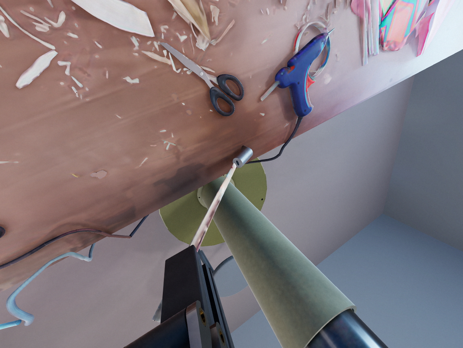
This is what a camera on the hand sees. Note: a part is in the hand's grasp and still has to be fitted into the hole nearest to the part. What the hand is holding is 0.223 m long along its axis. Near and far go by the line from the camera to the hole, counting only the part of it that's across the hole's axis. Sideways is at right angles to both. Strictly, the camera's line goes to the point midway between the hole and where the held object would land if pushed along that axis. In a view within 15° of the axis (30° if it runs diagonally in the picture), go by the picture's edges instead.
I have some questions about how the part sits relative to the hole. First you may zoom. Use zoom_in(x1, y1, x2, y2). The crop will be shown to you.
zoom_in(180, 130, 280, 230)
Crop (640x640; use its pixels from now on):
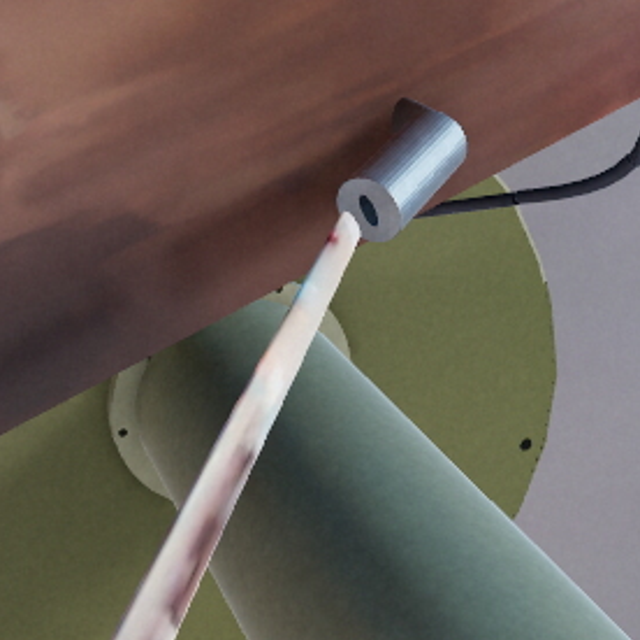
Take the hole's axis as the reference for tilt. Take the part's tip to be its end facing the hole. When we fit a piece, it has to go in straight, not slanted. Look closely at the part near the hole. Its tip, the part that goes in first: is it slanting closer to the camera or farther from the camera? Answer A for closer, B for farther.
B
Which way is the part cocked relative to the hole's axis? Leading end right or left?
Left
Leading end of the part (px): (351, 223)
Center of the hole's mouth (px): (368, 210)
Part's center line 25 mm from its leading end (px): (330, 266)
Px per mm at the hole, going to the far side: 2.6
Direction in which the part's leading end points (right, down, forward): [0.23, -0.48, 0.85]
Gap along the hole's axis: 11.1 mm
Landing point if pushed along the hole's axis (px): (370, 204)
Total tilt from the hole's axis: 18°
